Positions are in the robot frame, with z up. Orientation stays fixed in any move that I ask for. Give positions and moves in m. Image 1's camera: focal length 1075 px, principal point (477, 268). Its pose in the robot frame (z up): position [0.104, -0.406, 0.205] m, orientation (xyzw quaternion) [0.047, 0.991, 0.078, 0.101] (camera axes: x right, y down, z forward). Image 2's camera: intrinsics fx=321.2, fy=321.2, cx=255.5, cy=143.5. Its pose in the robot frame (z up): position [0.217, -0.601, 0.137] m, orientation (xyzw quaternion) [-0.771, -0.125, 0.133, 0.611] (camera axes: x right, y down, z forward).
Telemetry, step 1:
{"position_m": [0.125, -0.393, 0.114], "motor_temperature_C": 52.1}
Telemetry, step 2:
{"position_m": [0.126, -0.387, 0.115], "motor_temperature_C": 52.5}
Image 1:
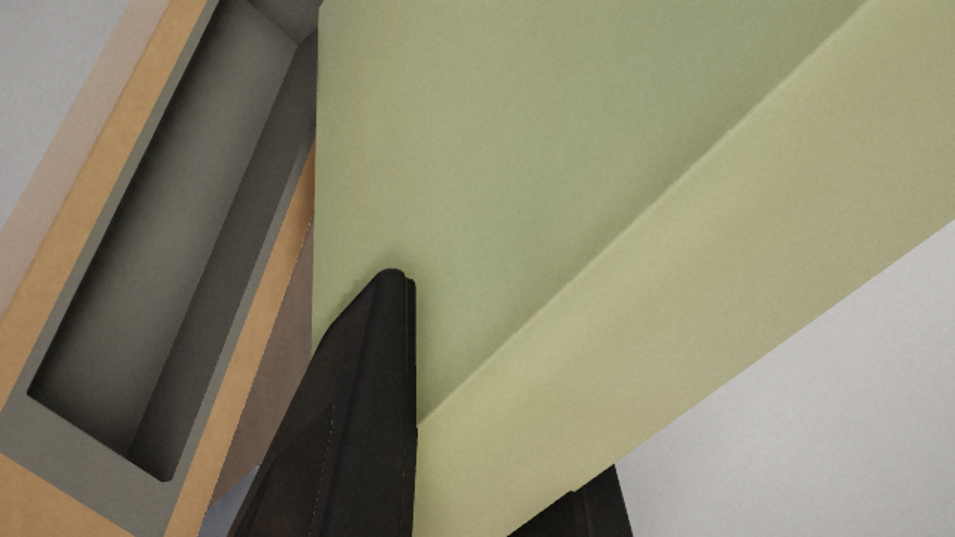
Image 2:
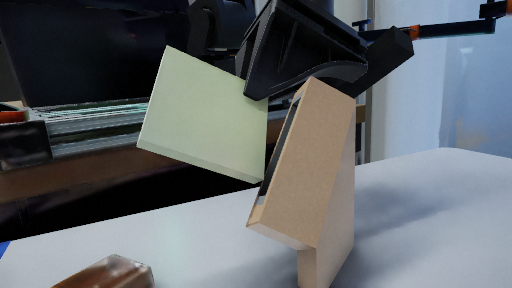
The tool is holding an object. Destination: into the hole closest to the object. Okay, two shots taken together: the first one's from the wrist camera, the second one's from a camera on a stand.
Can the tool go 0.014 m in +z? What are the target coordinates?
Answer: [0.126, -0.387, 0.129]

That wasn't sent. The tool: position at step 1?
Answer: [0.125, -0.393, 0.114]
